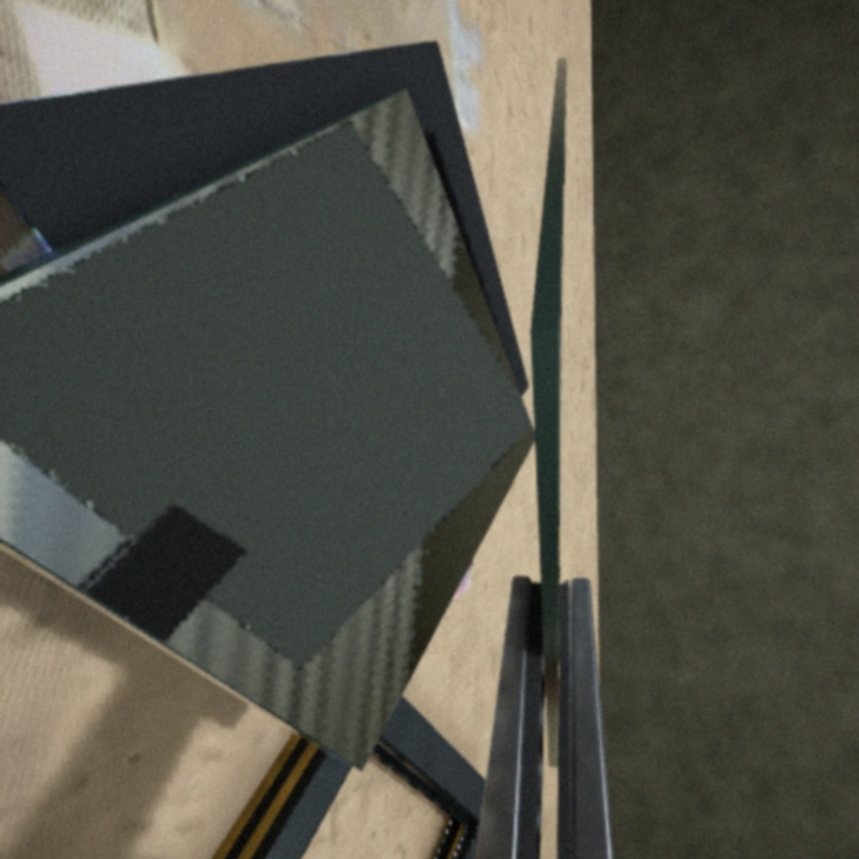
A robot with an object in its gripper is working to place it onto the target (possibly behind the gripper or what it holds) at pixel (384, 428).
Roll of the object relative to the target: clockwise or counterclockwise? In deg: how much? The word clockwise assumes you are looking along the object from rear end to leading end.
0°

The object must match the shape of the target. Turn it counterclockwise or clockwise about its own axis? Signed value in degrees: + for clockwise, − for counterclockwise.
0

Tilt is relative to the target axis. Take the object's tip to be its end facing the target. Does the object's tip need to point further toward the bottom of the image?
No

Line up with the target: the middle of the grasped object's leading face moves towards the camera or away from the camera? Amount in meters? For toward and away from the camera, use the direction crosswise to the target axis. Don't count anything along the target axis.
0.0198 m towards

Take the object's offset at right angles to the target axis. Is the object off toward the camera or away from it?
away

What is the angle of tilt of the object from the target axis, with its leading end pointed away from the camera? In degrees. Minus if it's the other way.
-24

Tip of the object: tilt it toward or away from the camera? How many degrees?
Away, 24°

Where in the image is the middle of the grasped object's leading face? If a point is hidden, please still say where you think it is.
x=552, y=408

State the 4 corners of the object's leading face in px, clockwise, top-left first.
x=557, y=57, x=557, y=422, x=548, y=767, x=529, y=330

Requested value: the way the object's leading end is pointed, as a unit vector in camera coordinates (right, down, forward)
[-1.00, -0.01, 0.06]

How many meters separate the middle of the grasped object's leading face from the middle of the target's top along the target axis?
0.0514 m

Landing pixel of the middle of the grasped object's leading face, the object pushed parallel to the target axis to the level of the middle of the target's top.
x=424, y=403
